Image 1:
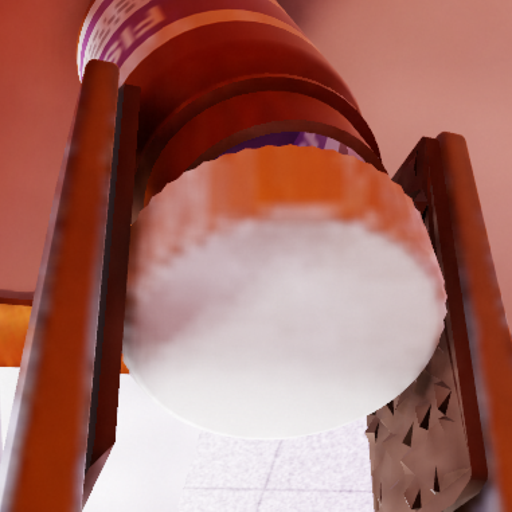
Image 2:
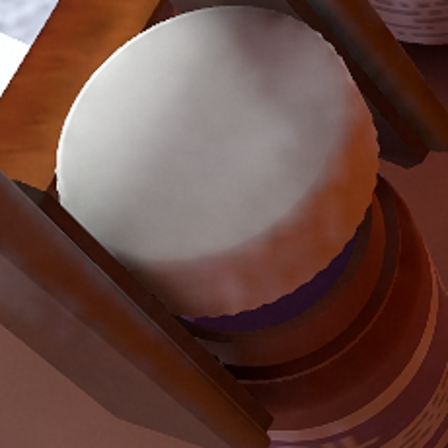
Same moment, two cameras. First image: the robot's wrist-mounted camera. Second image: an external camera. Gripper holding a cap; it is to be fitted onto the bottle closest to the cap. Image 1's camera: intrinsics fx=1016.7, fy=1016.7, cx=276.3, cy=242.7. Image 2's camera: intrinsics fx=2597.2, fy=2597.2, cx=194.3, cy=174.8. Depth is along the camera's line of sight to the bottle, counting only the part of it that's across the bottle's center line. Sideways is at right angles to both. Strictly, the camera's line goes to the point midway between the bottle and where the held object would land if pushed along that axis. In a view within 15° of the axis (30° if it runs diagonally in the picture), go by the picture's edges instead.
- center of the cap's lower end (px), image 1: (275, 273)
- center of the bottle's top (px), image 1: (279, 234)
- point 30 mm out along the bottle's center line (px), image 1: (358, 383)
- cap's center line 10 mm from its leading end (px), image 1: (284, 332)
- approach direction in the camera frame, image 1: [-0.26, -0.50, 0.82]
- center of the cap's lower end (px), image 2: (230, 180)
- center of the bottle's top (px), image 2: (245, 221)
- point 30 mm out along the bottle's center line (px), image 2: (185, 126)
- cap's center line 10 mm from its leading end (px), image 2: (201, 135)
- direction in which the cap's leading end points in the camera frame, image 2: [0.34, 0.52, 0.79]
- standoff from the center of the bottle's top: 7.0 mm
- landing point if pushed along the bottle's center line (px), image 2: (242, 201)
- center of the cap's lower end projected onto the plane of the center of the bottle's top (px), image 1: (260, 243)
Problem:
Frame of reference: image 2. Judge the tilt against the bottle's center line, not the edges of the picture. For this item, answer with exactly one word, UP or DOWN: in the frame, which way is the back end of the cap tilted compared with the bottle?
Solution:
UP
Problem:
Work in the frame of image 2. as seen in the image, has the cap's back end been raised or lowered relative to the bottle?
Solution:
it's been raised.
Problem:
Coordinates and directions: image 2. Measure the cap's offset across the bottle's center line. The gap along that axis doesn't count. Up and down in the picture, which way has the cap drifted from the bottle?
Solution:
Up
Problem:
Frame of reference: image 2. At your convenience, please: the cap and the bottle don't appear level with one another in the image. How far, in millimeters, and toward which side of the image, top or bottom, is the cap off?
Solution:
Toward the top, 2.6 mm
